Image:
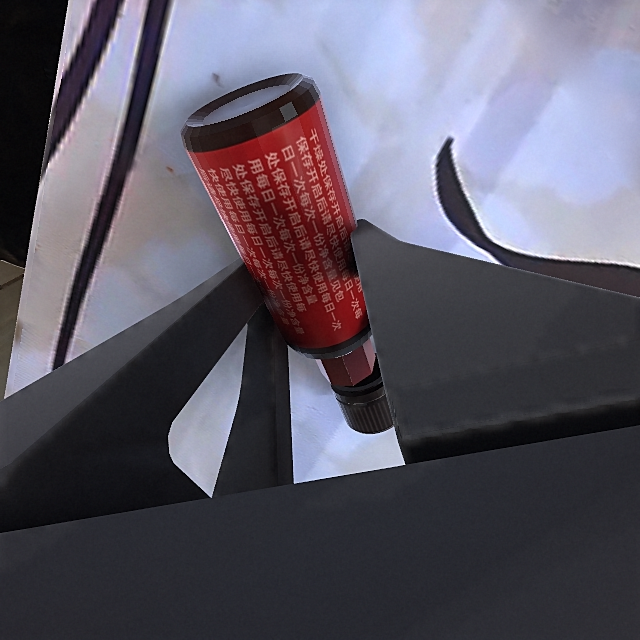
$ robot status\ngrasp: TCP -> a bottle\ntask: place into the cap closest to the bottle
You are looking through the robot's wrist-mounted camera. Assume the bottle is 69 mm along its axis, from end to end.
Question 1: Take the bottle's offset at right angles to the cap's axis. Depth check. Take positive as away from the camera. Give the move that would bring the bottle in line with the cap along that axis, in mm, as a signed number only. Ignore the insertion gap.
+6.5
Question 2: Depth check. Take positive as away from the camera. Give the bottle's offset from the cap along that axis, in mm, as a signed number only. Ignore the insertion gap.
-6.5
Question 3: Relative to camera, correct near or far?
Far
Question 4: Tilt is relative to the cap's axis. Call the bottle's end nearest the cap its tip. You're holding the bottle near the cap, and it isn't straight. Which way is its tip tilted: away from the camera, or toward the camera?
away
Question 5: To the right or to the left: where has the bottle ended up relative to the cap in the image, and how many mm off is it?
To the left, 2.7 mm
